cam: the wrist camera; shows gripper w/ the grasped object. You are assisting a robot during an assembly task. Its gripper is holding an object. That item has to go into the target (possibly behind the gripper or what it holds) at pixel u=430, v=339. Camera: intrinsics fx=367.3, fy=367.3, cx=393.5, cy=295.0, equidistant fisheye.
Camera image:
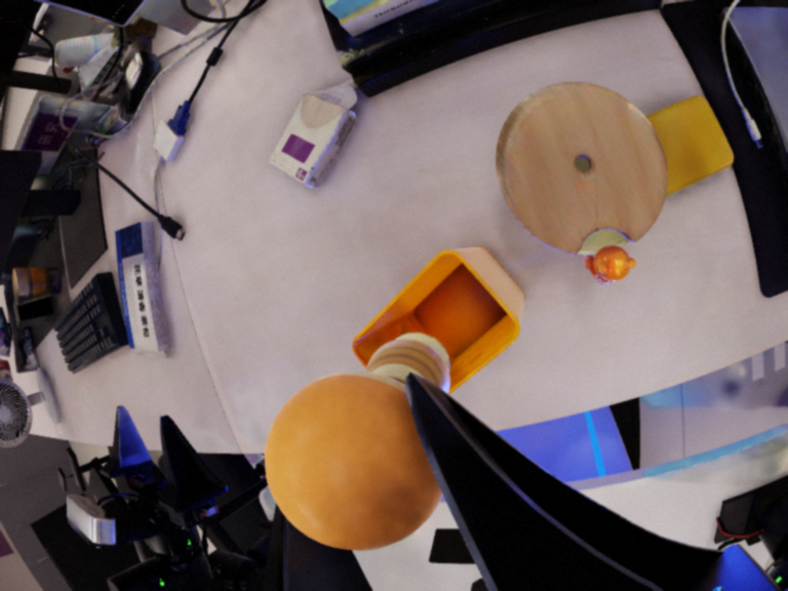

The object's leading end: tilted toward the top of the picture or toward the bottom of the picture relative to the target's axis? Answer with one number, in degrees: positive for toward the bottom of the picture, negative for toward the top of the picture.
2
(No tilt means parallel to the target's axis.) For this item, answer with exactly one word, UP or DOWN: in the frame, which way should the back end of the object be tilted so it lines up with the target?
DOWN
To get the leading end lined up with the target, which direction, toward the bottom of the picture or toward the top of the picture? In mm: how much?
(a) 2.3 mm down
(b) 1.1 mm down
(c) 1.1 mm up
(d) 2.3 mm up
d
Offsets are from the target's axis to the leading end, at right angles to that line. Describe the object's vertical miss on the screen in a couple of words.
Too far down
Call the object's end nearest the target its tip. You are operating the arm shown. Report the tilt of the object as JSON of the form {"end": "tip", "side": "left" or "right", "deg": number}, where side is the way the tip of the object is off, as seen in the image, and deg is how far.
{"end": "tip", "side": "left", "deg": 7}
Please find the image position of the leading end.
(416, 364)
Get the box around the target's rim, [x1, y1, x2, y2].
[349, 248, 523, 418]
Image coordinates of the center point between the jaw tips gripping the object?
(349, 442)
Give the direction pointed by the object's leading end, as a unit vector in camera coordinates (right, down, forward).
[0.24, -0.11, 0.97]
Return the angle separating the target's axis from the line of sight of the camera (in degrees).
22°
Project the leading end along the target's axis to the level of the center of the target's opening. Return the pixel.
(436, 344)
